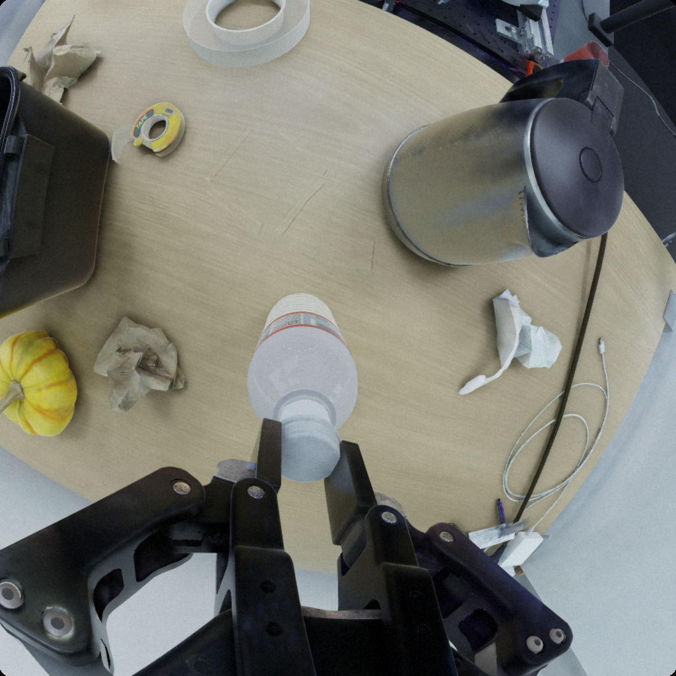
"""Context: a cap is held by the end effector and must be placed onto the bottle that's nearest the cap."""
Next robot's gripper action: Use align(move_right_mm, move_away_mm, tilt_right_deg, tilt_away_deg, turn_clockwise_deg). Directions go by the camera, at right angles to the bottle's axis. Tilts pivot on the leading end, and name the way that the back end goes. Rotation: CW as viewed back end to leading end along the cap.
align(0.3, 0.2, 2, -6, 0)
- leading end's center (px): (305,441)
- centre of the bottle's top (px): (305,431)
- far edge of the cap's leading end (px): (306,465)
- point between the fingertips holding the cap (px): (304,450)
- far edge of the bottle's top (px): (306,452)
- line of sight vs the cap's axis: 40.8°
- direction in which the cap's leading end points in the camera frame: [-0.08, -0.39, 0.92]
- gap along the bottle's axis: 7.5 mm
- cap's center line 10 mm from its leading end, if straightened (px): (306,455)
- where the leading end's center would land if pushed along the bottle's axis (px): (304,431)
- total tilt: 6.7°
